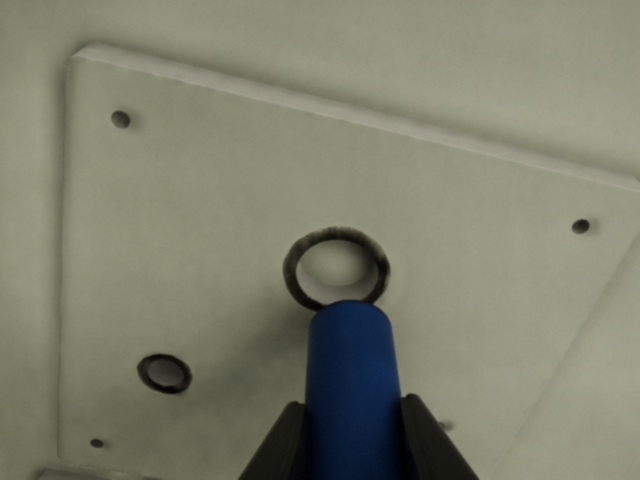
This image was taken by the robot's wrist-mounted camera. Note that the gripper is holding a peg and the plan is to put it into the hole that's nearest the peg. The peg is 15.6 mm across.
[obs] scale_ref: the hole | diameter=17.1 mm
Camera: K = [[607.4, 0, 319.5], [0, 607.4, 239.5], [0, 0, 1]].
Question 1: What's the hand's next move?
Shift the peg 2.4 mm left and 1.5 mm towards the camera. Then push it straight in.
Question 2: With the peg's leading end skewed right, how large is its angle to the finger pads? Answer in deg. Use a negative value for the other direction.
0.0
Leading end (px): (350, 332)
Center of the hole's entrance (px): (337, 274)
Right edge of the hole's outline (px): (378, 274)
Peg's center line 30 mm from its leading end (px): (355, 464)
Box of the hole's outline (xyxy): [295, 239, 378, 307]
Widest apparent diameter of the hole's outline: 83 px
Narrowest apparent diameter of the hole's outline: 68 px
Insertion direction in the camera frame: [0.02, -0.52, 0.85]
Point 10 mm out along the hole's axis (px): (337, 304)
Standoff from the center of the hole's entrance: 16.4 mm
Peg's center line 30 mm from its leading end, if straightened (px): (353, 467)
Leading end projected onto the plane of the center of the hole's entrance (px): (348, 280)
